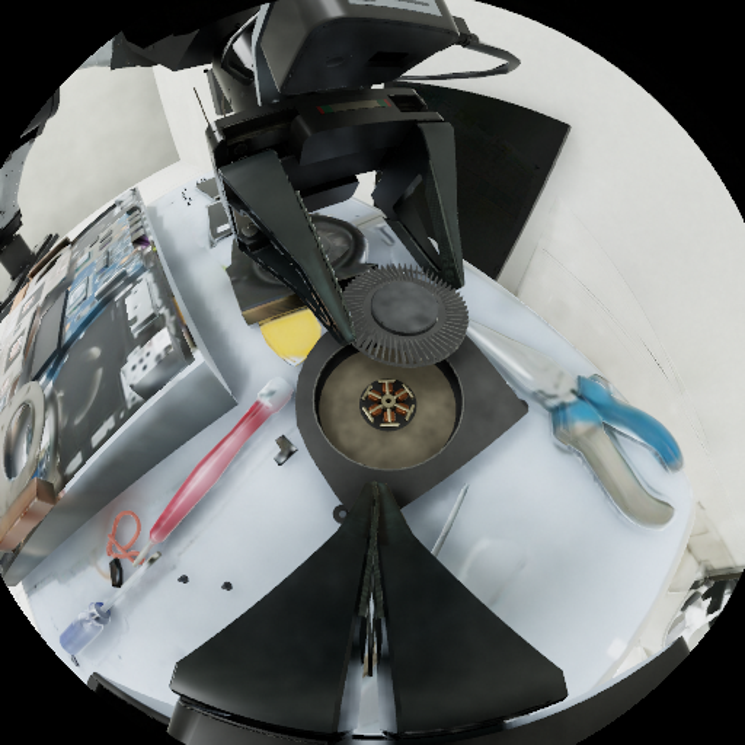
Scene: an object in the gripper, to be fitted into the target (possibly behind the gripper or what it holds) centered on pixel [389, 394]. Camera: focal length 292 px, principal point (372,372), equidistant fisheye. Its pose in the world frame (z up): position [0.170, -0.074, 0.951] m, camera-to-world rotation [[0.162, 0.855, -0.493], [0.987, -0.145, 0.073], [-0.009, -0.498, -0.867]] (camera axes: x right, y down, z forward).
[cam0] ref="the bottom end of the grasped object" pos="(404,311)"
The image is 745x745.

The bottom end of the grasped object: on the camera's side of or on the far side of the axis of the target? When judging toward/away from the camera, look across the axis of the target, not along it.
far side

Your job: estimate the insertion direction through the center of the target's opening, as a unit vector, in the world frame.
[0.00, 0.00, -1.00]

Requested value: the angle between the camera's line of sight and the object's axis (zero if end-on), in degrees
42

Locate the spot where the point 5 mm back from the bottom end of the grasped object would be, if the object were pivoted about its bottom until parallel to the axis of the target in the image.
(405,304)

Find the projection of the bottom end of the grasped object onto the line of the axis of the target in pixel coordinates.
(389,388)

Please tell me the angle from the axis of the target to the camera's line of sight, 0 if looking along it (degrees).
26

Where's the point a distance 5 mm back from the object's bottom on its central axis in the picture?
(405,304)

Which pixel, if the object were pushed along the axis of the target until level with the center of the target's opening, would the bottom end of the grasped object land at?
(403,319)

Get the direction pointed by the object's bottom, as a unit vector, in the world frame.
[-0.02, -0.02, -1.00]
